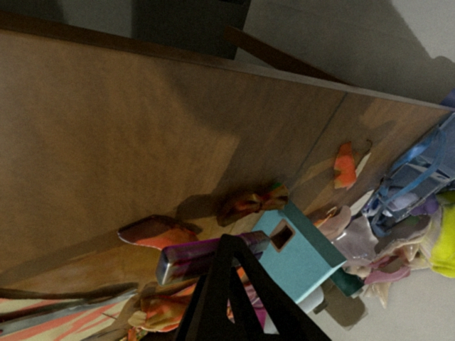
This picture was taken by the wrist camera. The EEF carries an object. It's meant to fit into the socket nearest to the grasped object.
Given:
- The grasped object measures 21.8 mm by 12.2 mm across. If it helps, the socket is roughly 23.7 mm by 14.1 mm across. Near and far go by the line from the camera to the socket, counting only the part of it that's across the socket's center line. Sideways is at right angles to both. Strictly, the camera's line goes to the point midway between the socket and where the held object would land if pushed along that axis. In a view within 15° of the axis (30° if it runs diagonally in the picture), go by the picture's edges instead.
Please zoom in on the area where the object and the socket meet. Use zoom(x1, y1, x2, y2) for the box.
zoom(180, 150, 370, 340)
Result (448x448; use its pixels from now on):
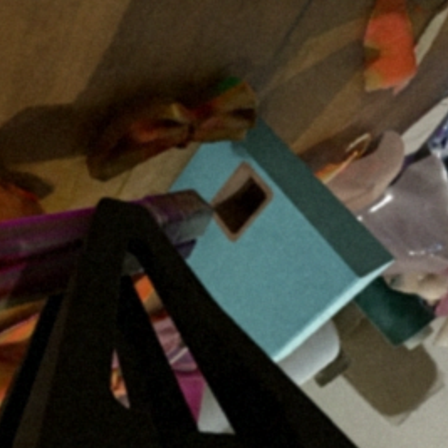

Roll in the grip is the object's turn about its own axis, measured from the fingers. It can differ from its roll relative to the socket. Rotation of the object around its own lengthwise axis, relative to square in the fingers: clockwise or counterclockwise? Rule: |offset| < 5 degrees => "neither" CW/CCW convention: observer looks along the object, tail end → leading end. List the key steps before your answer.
Across its leading end, its midline runs from x=182, y=210 to x=206, y=235
Square in the fingers, that would run from x=184, y=207 to x=204, y=238
So it's rolled about 13° counterclockwise
=> counterclockwise

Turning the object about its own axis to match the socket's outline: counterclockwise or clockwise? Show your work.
Across its leading end, its midline runs from x=182, y=210 to x=206, y=235
Matched to the socket, that would run from x=184, y=208 to x=204, y=238
So it's rolled about 11° counterclockwise
=> clockwise

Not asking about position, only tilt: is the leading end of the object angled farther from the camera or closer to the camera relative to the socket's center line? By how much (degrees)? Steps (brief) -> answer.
If it were straight, the object would be seen about 43° from end-on
It's seen about 44° from end-on
Its tail end leans 44 - 43 = 1° farther from the camera, so its leading end points closer to the camera
=> closer, 1 degree

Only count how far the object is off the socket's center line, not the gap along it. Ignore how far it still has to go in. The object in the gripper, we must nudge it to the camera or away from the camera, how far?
Away from the camera, 2.7 mm.

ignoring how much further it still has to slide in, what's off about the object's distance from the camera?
it's too close
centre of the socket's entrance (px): x=238, y=201
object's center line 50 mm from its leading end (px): x=69, y=250
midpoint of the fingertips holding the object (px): x=107, y=224
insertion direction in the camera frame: [0.76, 0.04, 0.64]
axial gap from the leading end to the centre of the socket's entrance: 29.7 mm
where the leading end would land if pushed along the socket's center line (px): x=246, y=207
